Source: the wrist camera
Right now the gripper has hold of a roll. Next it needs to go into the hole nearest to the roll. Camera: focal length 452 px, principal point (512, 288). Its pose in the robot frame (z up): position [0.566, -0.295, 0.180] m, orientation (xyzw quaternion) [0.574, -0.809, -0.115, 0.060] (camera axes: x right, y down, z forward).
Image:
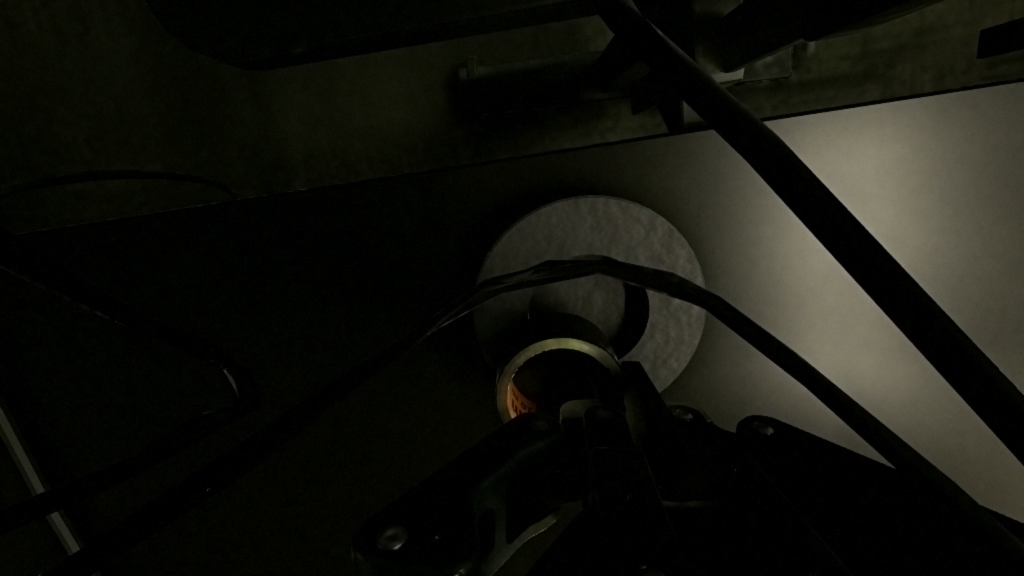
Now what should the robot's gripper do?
Move the roll 17.9 mm to the right and 17.9 mm toward the viewer. Then slide it straight in.

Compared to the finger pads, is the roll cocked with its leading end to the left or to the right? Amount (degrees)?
0°

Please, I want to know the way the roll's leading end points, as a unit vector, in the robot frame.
[0.02, -0.01, -1.00]

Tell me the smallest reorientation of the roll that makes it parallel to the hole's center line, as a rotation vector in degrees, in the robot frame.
[1, 1, 0]

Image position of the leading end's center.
(555, 365)

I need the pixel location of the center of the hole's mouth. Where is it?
(588, 313)

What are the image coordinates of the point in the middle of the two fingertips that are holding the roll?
(611, 385)

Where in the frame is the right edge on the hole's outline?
(648, 299)

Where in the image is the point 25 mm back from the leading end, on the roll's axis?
(559, 396)

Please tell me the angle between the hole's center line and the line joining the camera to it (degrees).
19°

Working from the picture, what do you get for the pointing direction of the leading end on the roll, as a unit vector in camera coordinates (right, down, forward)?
[0.04, -0.28, 0.96]

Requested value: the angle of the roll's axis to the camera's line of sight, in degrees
26°

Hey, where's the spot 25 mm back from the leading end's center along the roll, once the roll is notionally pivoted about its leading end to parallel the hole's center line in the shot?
(559, 395)

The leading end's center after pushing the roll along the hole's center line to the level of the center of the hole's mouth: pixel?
(555, 364)

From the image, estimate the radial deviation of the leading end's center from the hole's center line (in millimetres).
25.3 mm
